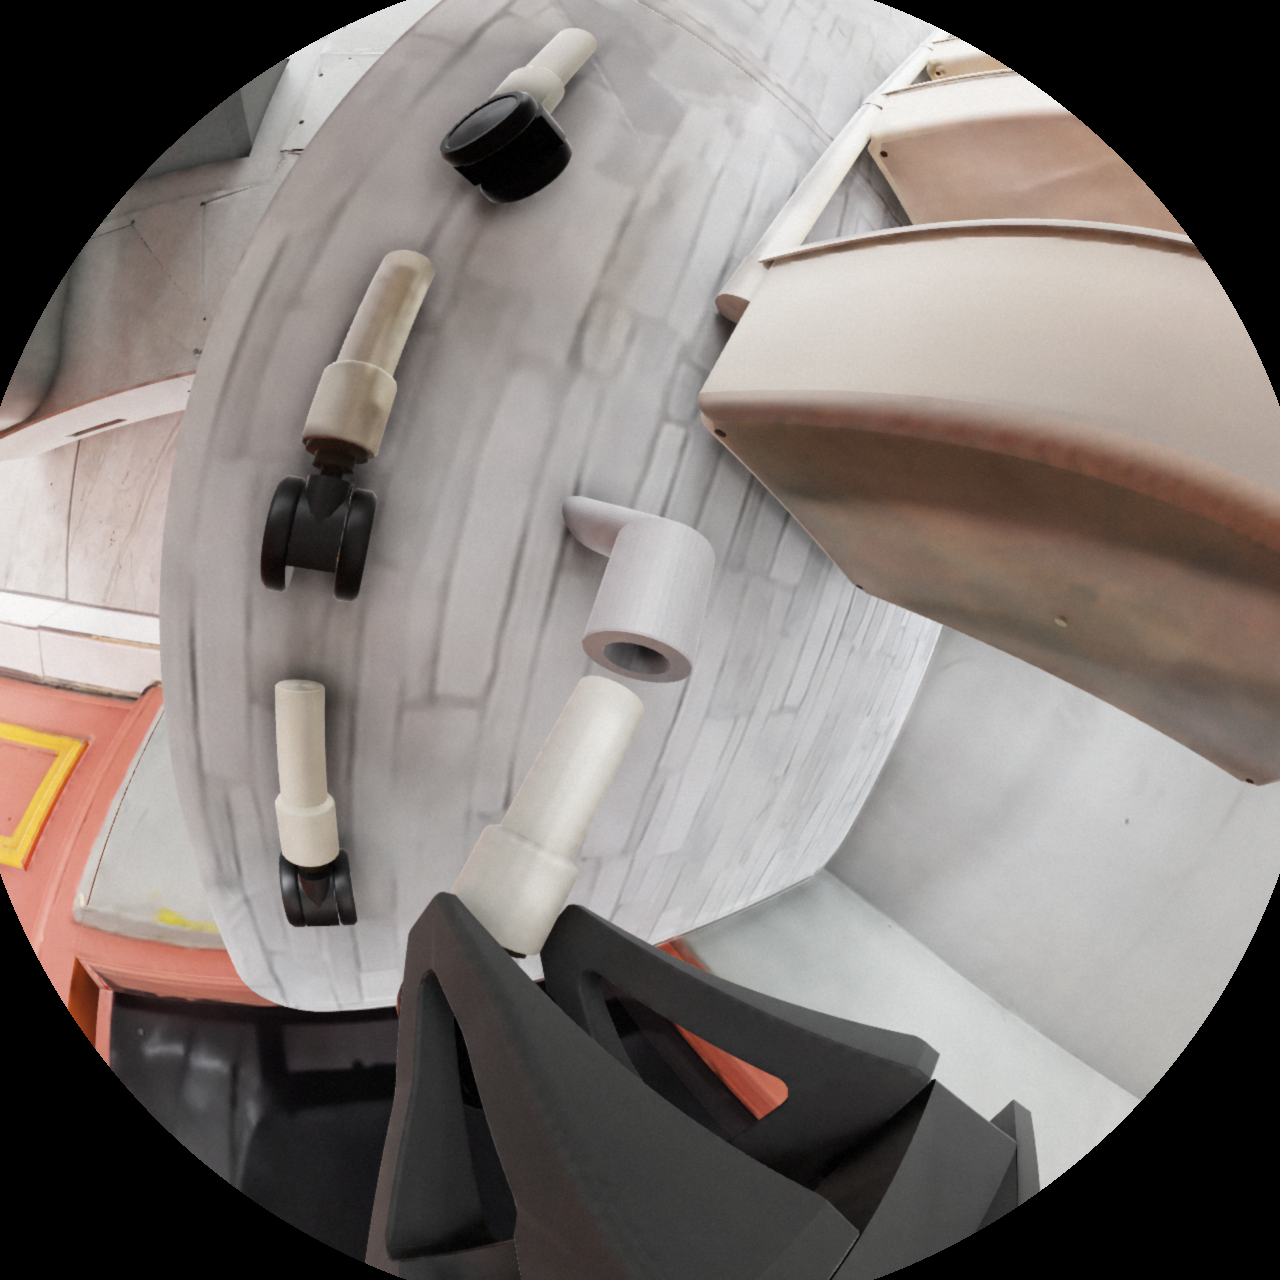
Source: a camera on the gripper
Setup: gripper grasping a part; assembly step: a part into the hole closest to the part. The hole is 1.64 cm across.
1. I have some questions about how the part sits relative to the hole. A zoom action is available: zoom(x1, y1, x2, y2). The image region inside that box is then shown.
zoom(370, 520, 790, 940)
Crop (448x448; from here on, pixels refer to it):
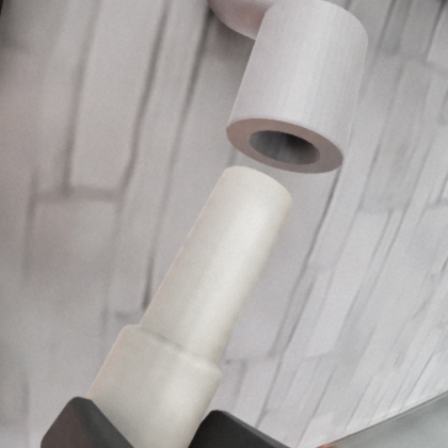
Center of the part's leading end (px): (259, 187)
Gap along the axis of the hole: 11.7 mm
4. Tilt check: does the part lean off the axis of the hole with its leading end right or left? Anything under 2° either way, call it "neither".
Right
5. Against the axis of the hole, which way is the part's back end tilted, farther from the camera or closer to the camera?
Closer
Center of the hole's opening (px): (284, 148)
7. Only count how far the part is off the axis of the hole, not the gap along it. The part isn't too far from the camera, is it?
No, it isn't.
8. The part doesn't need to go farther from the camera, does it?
Yes, it does.
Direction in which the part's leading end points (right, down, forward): [0.40, -0.77, 0.50]
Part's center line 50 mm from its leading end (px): (142, 411)
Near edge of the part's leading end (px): (263, 171)
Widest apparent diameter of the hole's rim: 74 px
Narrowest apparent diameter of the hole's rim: 29 px
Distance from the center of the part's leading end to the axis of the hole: 5.3 mm
